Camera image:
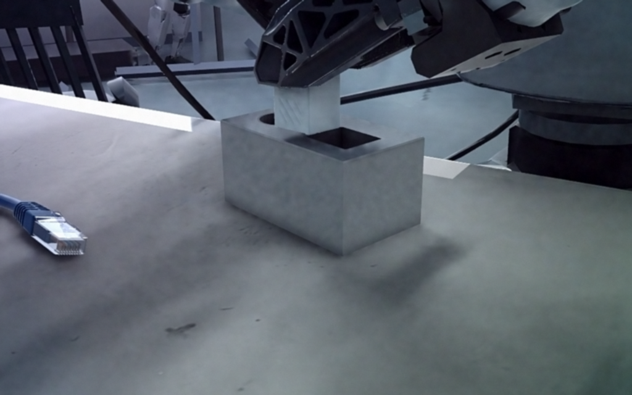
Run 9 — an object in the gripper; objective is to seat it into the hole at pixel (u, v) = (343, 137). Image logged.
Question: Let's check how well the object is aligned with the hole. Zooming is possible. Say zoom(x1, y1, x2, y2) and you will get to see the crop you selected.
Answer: zoom(150, 0, 420, 270)
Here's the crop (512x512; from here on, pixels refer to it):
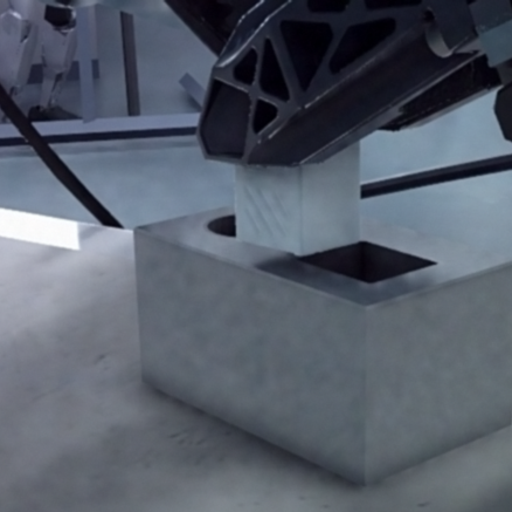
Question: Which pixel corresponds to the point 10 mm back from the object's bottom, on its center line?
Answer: (297, 192)
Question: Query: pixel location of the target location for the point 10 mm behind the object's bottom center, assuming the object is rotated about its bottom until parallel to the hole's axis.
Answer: (297, 192)
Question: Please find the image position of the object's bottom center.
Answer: (298, 242)
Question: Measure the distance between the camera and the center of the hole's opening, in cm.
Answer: 28.0 cm
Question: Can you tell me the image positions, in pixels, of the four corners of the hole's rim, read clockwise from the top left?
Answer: (294, 259), (363, 240), (440, 263), (370, 284)
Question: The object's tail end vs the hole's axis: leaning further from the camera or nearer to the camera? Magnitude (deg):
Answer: Further, 4 degrees
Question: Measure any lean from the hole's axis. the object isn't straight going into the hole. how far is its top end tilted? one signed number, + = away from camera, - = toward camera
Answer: +4°
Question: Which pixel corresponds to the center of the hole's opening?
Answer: (366, 261)
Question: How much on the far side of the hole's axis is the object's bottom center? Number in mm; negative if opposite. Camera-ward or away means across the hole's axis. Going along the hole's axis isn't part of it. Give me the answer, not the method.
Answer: -0.7
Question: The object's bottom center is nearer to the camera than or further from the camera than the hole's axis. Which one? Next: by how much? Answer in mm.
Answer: Nearer, 0.7 mm
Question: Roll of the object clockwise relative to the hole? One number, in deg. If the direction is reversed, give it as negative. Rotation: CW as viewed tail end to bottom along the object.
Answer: -2
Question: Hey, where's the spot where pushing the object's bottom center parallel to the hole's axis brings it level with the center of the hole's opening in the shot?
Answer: (298, 262)
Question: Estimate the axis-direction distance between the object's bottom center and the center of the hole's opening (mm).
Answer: 4.2 mm
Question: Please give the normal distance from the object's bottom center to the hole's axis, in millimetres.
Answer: 13.7 mm
